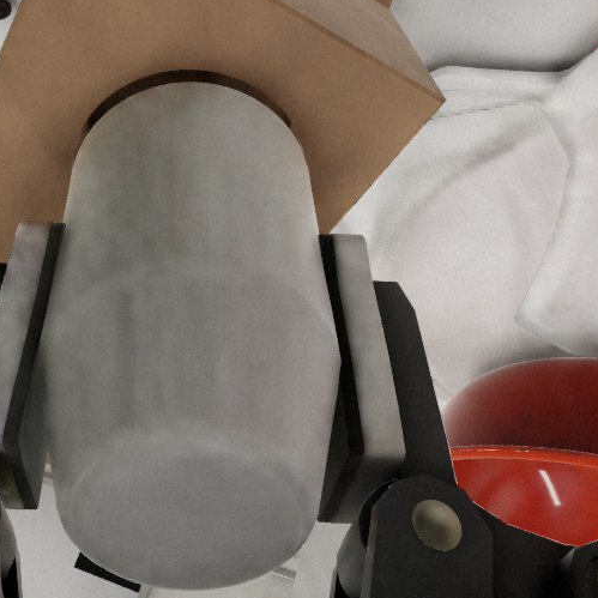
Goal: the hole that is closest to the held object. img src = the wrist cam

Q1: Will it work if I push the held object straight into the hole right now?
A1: Not yet. Tilt the held object's back end 5° away from the camera, pivoting on its leading end. Move the held object 3 mm away from the camera. Then push it straight in.
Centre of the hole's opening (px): (187, 179)
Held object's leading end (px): (189, 195)
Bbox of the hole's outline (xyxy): [71, 69, 304, 269]
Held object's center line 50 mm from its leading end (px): (187, 383)
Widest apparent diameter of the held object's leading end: 237 px
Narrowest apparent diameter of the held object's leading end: 208 px
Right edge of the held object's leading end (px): (308, 196)
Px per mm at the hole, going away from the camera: 4.2
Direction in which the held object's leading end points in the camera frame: [0.03, -0.55, 0.83]
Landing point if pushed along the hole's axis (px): (189, 168)
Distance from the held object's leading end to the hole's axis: 3 mm
